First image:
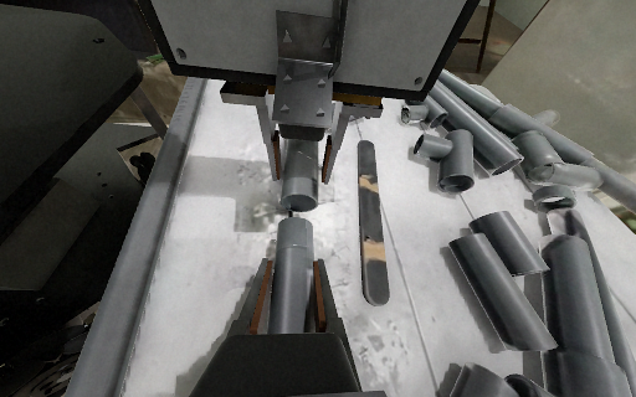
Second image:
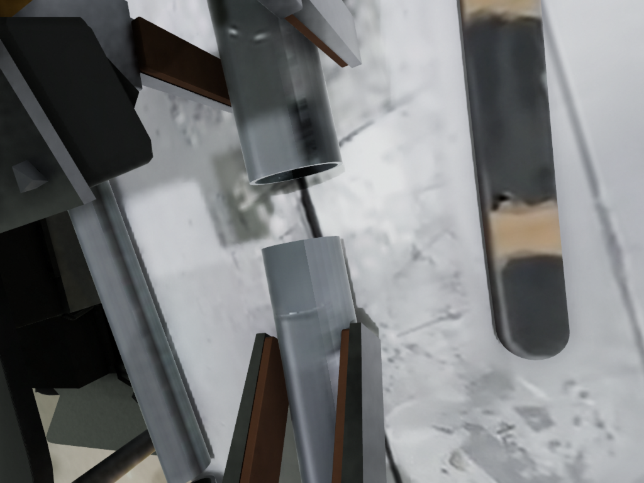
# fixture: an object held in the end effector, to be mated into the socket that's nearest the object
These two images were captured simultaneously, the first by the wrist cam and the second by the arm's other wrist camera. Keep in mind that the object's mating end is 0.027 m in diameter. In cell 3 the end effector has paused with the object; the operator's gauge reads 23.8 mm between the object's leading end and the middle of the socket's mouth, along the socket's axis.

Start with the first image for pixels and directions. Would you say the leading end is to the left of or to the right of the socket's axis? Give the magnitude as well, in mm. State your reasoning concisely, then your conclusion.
Leading end at (295, 226), socket at (299, 203)
Gap along the axis ≈ 23.8 mm
Pushed straight in, it lands at (297, 200)
Its miss has a component of 2.2 px left
Scale that way ≈ 1.19 px/mm
Offset = 2.2 / 1.19 = 1.8 mm
So: left, 1.8 mm
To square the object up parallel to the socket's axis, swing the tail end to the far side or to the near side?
far side
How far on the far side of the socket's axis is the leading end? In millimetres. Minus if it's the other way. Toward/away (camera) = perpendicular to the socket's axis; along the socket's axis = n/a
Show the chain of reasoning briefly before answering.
The first image: leading end at (295, 226), socket at (299, 203)
The second image: leading end at (300, 243), socket at (296, 172)
Let g be the gap along the axis, d the offset away from the first image's camera, and s the offset to the right in the first image
s ≈ -1.8 mm
In the first image it looks 18.3 mm out along the axis: 0.87 g + 0.49 d = 18.3
In the second image it looks 23.3 mm out along the axis: 0.99 g + 0.1 d - 0.05 s = 23.3
Solving: g = 24.0 mm, d = -5.2 mm
So: -5.2
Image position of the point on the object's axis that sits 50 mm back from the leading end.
(291, 298)
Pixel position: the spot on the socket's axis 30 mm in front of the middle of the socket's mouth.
(297, 236)
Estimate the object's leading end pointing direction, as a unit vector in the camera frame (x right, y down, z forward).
[-0.03, -0.77, 0.64]
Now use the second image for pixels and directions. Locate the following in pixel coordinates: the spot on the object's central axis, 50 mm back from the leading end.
(325, 391)
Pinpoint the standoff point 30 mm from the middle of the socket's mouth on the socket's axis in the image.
(315, 256)
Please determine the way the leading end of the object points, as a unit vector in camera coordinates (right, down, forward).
[-0.17, -0.98, 0.07]
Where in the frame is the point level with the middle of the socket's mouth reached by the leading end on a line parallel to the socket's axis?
(284, 174)
